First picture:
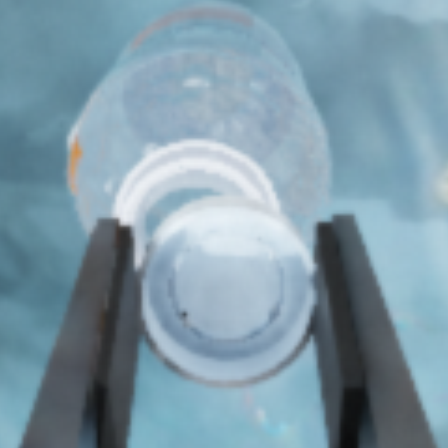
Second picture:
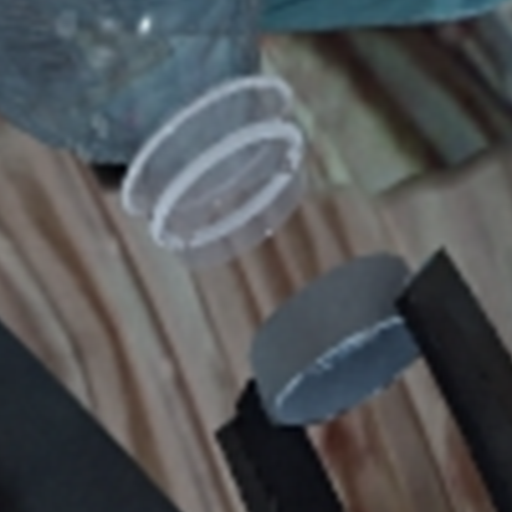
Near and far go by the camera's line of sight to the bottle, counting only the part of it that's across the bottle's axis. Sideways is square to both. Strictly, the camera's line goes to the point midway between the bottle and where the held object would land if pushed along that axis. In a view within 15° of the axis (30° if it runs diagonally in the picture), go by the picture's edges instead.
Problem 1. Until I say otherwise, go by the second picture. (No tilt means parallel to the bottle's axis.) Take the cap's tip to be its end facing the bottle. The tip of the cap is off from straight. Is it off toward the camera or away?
away

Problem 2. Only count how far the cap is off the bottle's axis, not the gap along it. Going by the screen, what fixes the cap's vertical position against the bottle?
Bring it lower

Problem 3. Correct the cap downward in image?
Yes

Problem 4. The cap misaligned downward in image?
No
